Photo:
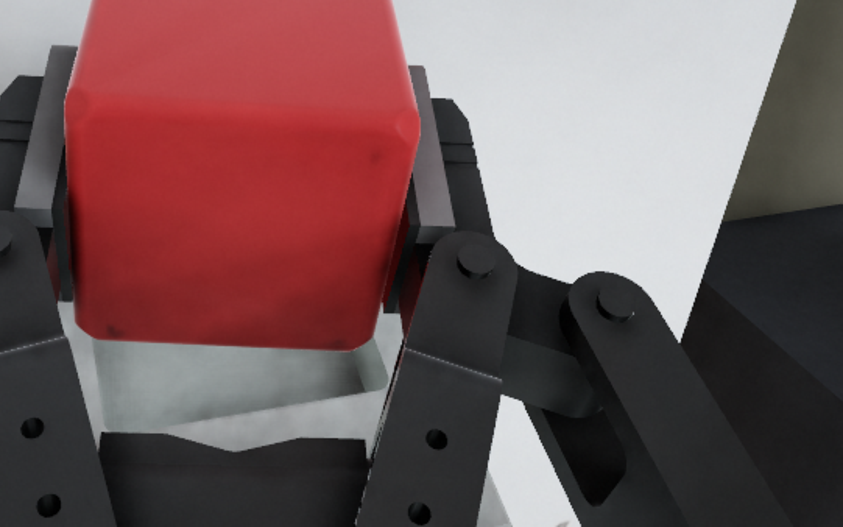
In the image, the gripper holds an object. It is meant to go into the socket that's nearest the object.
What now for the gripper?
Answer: Tilt the object's tail end 7° closer to the camera, pivoting on its leading end. Turn it 14° counterclockwise, as seen from its tail end. Shift the object 4.0 mm farther from the camera. Then push it straight in.
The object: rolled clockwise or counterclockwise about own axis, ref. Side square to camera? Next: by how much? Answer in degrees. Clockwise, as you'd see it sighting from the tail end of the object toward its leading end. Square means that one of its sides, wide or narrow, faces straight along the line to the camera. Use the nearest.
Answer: counterclockwise, 2°
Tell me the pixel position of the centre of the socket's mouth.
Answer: (224, 294)
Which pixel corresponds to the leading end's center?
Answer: (226, 249)
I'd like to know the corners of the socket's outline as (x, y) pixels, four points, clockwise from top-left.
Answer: (73, 210), (316, 183), (393, 388), (105, 437)
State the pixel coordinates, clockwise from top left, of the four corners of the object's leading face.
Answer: (108, 159), (347, 173), (370, 358), (74, 345)
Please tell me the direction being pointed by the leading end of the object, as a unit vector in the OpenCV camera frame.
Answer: [-0.10, 0.78, 0.61]
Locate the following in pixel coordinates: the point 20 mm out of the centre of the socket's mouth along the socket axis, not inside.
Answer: (231, 227)
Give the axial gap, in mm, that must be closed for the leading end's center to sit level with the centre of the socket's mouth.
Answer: 18.5 mm
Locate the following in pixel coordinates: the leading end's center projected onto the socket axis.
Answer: (231, 232)
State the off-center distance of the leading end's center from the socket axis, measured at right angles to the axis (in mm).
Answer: 4.1 mm
